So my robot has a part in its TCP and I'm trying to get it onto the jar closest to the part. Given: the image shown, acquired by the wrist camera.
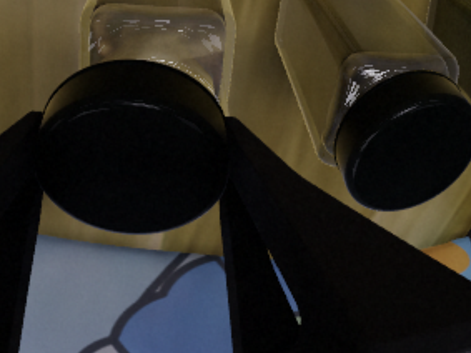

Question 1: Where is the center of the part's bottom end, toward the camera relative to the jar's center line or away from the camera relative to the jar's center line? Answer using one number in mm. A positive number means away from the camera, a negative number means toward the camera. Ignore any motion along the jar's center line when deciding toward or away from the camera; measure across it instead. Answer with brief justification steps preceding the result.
Leading end at (133, 137), jar at (151, 124)
Gap along the axis ≈ 4.4 mm
Pushed straight on, it lands at (135, 125)
Its miss has a component of 3.1 px away from the camera
Scale that way ≈ 3.26 px/mm
Offset = 3.1 / 3.26 = 1.0 mm
So: 1.0

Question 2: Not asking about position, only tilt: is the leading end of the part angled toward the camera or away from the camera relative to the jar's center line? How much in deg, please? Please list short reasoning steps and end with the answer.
Leading end at (133, 137)
10 mm back along its center line: (130, 166)
If it were straight, that would be at (130, 165)
The difference has a component of 1.1 px away from the camera
At about 3.33 px/mm, that's 1.1 / 3.33 = 0.3 mm
Its back end leans asin(0.3 / 10) = 2° that way, so its leading end points toward the camera
So: toward, 2°

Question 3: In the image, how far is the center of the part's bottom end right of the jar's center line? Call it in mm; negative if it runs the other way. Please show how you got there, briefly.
Leading end at (133, 137), jar at (151, 124)
Gap along the axis ≈ 4.4 mm
Pushed straight on, it lands at (135, 125)
Its miss has a component of 15.9 px left
Scale that way ≈ 4.17 px/mm
Offset = 15.9 / 4.17 = 3.8 mm
So: -3.8
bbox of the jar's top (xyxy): [73, 56, 228, 179]
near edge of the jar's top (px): (158, 56)
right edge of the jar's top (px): (228, 130)
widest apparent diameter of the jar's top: 156 px
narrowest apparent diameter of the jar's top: 123 px
